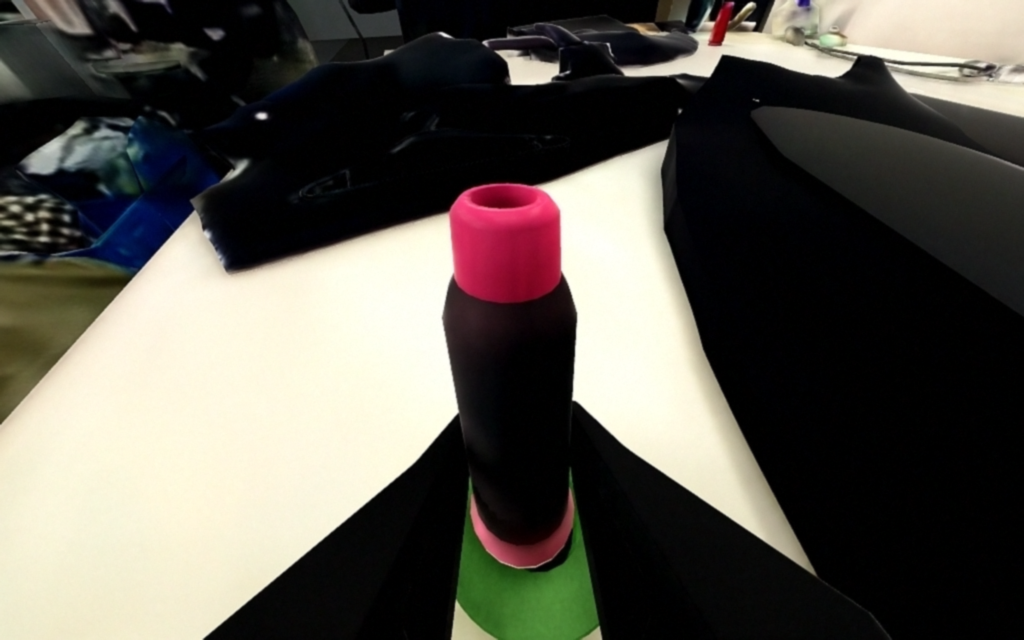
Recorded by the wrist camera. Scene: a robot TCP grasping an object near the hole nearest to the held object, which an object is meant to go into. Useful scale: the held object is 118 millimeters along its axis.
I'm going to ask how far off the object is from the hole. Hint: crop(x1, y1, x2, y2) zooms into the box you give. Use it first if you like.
crop(230, 40, 830, 640)
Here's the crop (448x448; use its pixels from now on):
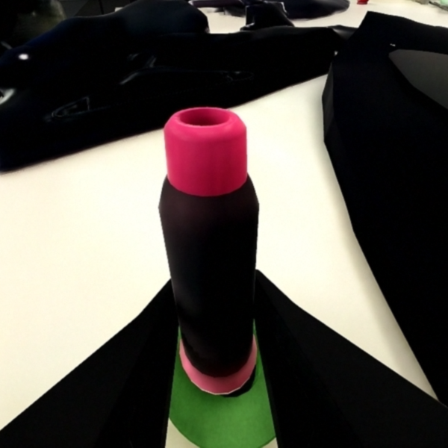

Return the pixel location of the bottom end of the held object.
[218, 347]

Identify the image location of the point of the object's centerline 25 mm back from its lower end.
[217, 325]

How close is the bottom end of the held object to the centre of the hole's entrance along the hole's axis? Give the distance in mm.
Hard to tell from nearly end-on: roughly 10 to 27 mm. A side view would settle it.

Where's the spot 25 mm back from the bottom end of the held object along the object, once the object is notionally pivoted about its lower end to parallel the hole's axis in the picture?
[217, 334]

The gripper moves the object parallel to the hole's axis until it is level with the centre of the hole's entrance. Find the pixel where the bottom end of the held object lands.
[218, 354]

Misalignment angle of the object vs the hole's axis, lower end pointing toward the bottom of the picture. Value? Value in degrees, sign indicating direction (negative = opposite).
9

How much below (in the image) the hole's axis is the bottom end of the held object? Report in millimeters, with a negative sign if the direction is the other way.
1.9

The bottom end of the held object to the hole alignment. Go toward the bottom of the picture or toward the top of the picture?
up

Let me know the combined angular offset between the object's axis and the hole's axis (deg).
9
